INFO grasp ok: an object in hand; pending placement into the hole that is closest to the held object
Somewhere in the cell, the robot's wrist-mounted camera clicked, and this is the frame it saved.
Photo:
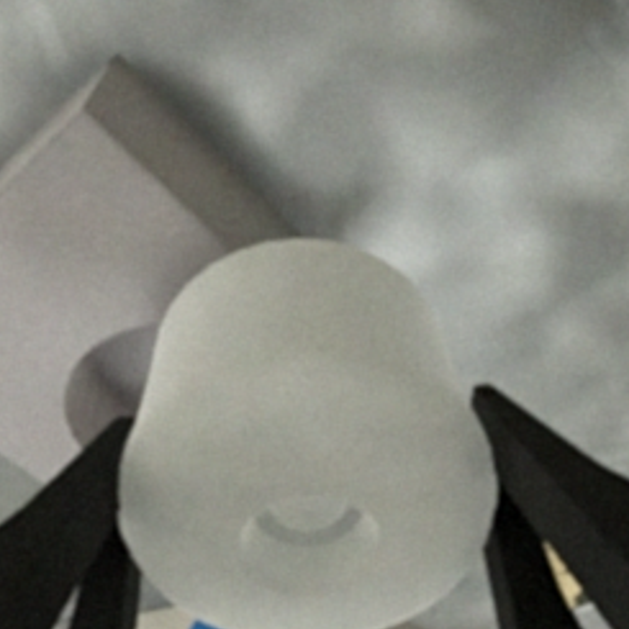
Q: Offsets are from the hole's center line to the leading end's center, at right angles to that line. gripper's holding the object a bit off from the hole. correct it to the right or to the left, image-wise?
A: to the left

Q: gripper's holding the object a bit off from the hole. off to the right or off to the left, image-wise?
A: to the right

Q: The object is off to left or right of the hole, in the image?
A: Right

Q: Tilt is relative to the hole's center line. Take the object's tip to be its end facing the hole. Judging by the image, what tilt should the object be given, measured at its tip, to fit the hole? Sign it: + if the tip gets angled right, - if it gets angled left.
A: -2°

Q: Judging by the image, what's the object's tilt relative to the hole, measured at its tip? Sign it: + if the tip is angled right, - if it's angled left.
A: 2°

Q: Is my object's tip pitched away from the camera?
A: Yes.

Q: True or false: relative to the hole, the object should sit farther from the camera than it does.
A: True
